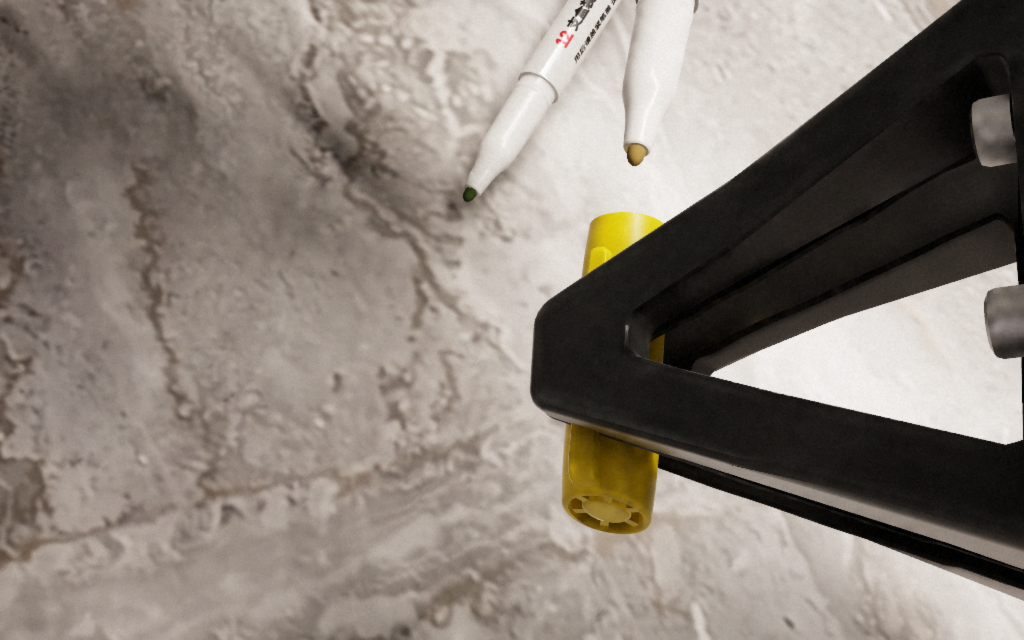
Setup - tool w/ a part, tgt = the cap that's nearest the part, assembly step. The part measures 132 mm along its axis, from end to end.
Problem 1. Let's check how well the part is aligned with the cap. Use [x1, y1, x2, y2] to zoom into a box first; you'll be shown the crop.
[460, 20, 780, 340]
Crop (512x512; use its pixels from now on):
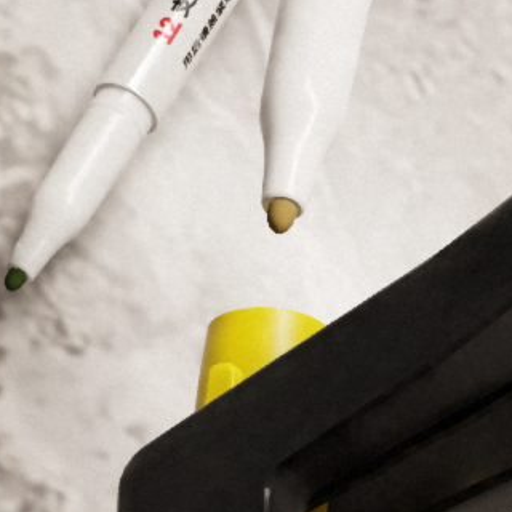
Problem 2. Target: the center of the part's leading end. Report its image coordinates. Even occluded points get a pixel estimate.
(277, 232)
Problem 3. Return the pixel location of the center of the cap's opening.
(269, 332)
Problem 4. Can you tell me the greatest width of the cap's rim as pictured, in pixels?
109 px
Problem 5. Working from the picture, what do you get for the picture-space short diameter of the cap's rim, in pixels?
45 px
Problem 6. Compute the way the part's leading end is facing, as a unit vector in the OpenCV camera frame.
[-0.21, 0.85, -0.49]
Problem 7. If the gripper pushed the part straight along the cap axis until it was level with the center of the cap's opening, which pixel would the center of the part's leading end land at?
(270, 333)
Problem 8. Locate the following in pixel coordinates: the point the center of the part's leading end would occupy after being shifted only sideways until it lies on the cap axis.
(277, 232)
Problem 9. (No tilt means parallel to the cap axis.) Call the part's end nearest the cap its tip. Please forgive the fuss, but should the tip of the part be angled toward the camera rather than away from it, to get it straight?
No
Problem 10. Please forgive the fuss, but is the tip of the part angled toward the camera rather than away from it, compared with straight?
Yes
